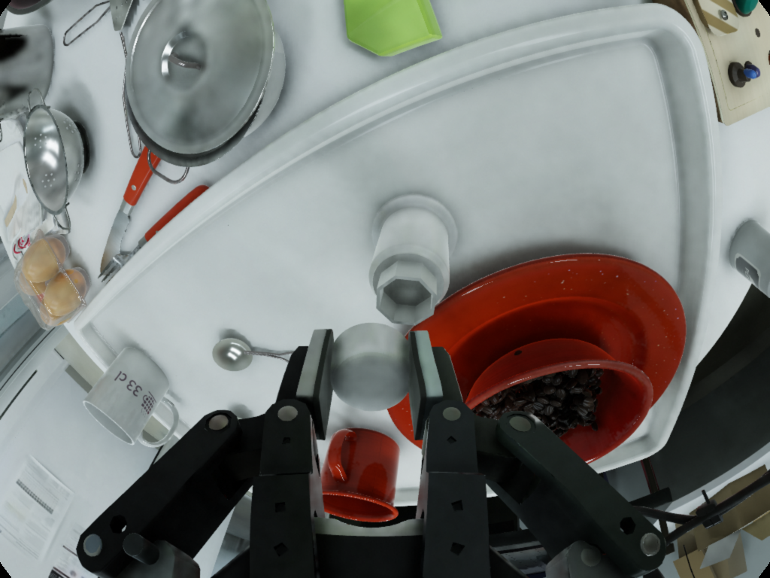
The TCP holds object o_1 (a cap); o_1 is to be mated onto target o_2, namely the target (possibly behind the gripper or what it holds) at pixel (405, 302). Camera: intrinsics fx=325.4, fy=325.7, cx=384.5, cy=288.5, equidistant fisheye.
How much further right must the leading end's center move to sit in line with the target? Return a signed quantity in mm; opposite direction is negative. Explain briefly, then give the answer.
Leading end at (371, 358), target at (405, 302)
Gap along the axis ≈ 21.9 mm
Pushed straight on, it lands at (379, 323)
Its miss has a component of 21.8 px left
Scale that way ≈ 2.34 px/mm
Offset = 21.8 / 2.34 = 9.3 mm
So: 9.3
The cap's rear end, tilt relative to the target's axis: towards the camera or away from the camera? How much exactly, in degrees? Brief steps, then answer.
If it were straight, the cap would be seen about 48° from end-on
It's seen about 34° from end-on
Its rear end leans 48 - 34 = 14° towards the camera, so its leading end points away from the camera
So: Towards, 14°
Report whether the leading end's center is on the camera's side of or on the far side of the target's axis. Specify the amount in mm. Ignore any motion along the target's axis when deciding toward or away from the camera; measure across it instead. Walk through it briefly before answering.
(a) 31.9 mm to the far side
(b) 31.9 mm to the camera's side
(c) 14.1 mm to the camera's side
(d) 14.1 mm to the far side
Leading end at (371, 358), target at (405, 302)
Gap along the axis ≈ 21.9 mm
Pushed straight on, it lands at (379, 323)
Its miss has a component of 25.5 px away from the camera
Scale that way ≈ 1.81 px/mm
Offset = 25.5 / 1.81 = 14.1 mm
So: d
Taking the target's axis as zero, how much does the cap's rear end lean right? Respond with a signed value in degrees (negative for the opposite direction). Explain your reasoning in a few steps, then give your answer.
Leading end at (371, 358)
10 mm back along its center line: (371, 373)
If it were straight, that would be at (367, 378)
The difference has a component of 3.5 px right
At about 2.72 px/mm, that's 3.5 / 2.72 = 1.3 mm
Its rear end leans asin(1.3 / 10) = 7° that way, so its leading end points left
So: 7
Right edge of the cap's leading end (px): (411, 363)
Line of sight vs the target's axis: 37°
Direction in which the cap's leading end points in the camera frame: [-0.03, -0.36, 0.93]
